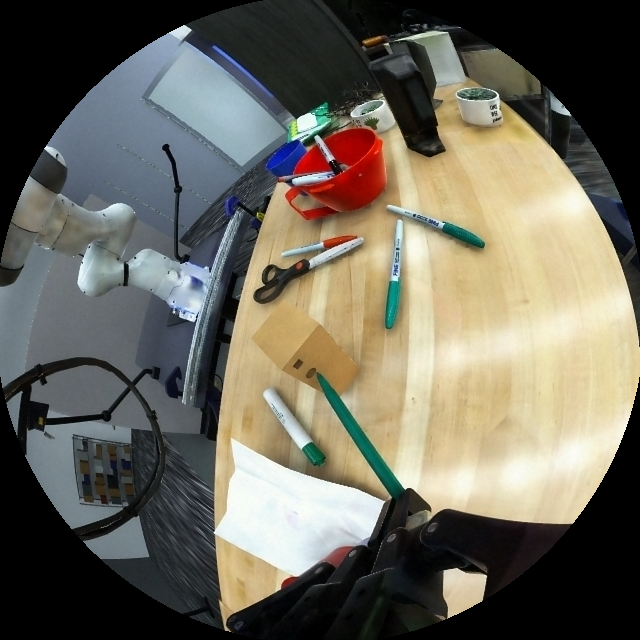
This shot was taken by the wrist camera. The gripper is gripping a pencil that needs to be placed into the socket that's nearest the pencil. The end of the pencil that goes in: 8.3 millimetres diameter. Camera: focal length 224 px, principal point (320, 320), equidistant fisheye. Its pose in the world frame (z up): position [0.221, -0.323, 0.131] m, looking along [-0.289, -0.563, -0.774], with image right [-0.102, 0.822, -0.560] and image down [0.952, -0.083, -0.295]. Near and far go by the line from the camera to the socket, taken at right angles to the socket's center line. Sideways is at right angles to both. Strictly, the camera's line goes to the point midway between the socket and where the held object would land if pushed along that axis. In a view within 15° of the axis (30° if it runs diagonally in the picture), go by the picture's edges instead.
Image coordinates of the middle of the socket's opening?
(311, 373)

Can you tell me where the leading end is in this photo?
(316, 371)

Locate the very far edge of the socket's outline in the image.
(313, 375)

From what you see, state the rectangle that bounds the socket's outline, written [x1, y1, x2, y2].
[306, 367, 316, 378]

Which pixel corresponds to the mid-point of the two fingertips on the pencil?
(407, 504)

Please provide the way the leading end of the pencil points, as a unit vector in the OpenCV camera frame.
[-0.43, -0.51, 0.74]

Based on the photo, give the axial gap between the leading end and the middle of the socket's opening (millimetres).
3 mm

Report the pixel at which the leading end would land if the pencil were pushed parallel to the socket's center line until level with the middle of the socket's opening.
(314, 370)

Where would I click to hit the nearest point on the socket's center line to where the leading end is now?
(313, 375)

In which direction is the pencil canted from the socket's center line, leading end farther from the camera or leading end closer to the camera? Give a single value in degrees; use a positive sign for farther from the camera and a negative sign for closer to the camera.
7

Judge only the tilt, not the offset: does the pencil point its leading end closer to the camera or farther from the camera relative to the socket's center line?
farther

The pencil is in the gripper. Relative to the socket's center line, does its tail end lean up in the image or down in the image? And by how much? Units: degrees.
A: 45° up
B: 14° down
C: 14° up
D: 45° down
B

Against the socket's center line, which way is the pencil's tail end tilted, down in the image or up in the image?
down

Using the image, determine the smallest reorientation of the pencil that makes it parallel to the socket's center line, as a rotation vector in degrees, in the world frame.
[-9, 5, 11]

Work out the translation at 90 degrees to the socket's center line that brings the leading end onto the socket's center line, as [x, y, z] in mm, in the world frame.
[2.7, -1.6, 1.6]

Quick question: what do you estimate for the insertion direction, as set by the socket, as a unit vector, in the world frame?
[-0.52, -0.86, 0.00]
